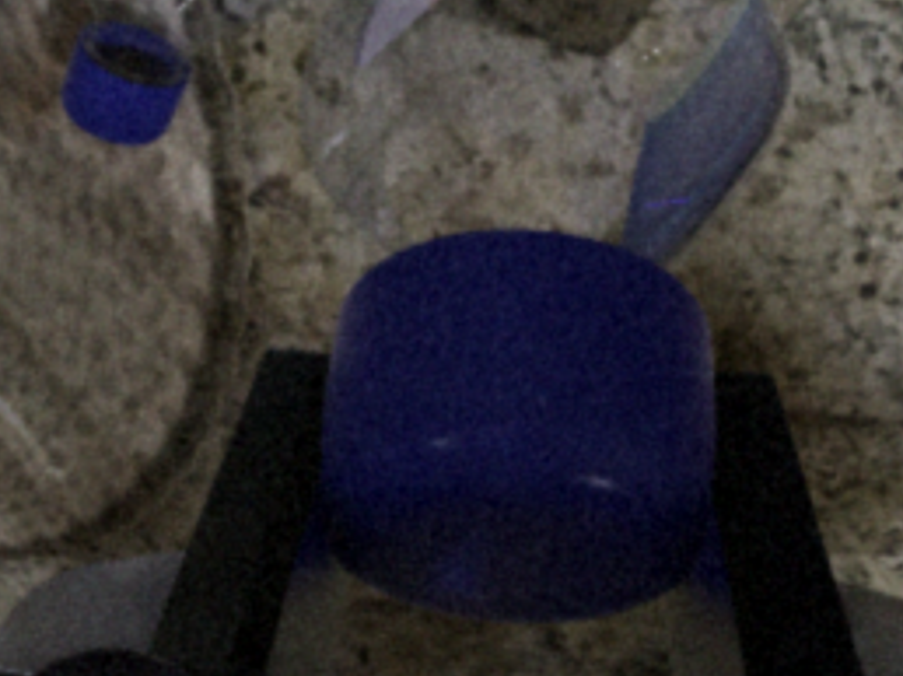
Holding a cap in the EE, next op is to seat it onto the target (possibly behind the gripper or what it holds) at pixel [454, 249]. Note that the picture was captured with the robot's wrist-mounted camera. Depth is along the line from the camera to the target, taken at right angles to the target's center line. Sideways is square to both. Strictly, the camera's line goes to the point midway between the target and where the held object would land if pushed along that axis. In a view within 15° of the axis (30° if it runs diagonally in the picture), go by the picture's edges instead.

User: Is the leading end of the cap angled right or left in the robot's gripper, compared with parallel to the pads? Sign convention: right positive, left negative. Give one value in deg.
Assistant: 0.5
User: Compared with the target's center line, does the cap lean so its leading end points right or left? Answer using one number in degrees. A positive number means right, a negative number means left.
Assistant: -14.8
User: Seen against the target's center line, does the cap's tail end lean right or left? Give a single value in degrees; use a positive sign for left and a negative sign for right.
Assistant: -14.8
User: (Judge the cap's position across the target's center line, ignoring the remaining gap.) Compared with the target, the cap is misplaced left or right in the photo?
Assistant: Right
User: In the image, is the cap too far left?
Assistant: No
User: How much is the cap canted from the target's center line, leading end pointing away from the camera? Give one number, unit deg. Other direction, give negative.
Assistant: -20.7
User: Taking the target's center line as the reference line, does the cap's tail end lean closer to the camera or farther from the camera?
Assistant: Farther
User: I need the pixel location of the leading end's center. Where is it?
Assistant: (523, 347)
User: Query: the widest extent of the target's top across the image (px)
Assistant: 263 px
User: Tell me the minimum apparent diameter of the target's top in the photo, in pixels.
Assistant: 229 px
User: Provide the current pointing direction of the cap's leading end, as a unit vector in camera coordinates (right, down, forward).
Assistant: [0.05, -0.75, 0.66]
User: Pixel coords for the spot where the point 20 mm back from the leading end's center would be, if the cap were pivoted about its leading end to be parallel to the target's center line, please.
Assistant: (472, 496)
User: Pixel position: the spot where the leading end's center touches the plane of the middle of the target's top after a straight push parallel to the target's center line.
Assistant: (550, 265)
